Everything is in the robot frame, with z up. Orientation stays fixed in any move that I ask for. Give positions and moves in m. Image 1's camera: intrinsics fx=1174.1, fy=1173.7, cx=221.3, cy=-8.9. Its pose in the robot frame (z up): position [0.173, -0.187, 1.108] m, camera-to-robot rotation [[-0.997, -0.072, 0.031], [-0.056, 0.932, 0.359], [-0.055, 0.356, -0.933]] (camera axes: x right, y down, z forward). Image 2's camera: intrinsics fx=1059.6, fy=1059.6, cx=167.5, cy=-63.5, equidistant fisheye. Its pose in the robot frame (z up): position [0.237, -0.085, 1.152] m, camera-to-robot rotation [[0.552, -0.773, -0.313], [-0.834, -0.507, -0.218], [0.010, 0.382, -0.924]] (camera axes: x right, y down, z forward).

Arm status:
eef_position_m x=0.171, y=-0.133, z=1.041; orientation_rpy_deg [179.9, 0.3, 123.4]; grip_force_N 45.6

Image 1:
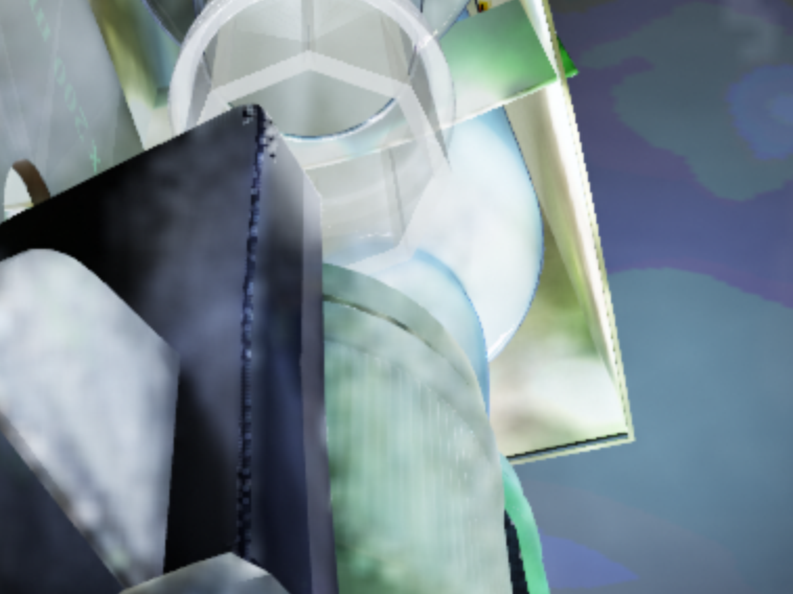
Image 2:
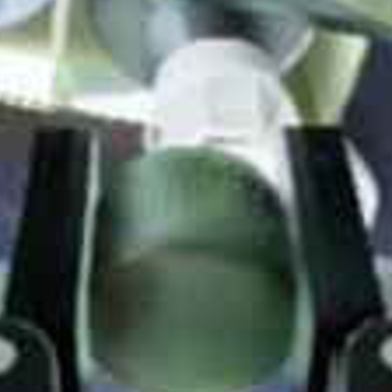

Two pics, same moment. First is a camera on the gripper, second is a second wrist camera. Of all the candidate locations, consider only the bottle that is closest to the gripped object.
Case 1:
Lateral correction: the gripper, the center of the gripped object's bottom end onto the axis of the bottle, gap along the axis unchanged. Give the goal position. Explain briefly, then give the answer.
Now at x=0.171, y=-0.133, z=1.041
Move by x=-0.001, y=-0.008, z=0.000
x: 0.171 - 0.001 = 0.170
y: -0.133 - 0.008 = -0.141
z: 1.041 + 0.000 = 1.041
=> x=0.170, y=-0.141, z=1.041
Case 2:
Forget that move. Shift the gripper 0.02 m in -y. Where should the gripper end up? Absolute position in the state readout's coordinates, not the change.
x=0.171, y=-0.153, z=1.041
